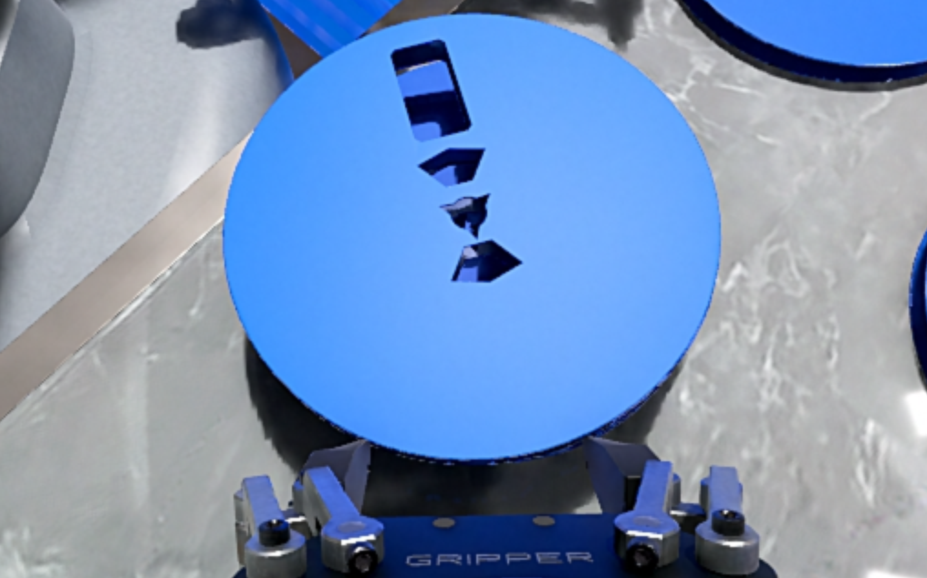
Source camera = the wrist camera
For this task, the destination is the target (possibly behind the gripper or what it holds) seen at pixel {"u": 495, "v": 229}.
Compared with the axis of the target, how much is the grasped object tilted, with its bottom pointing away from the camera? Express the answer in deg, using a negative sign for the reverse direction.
1
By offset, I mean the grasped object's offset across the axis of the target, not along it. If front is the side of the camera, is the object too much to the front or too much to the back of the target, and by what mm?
Too much to the front, 11 mm.
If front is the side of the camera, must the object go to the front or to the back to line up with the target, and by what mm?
To the back, 11 mm.
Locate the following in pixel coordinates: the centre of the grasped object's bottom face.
(468, 228)
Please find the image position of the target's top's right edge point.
(718, 235)
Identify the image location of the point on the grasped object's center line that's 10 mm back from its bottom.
(468, 215)
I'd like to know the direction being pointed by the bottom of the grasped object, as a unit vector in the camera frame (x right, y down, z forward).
[0.04, 0.29, 0.95]
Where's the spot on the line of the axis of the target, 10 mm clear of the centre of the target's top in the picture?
(496, 217)
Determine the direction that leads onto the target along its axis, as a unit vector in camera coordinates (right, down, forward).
[0.04, 0.32, 0.95]
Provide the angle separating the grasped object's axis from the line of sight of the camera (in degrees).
28°
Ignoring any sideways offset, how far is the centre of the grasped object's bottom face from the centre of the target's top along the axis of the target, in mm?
20 mm
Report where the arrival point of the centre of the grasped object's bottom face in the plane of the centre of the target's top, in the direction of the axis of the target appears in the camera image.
(468, 253)
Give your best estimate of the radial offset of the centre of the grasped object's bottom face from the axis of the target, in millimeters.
15 mm
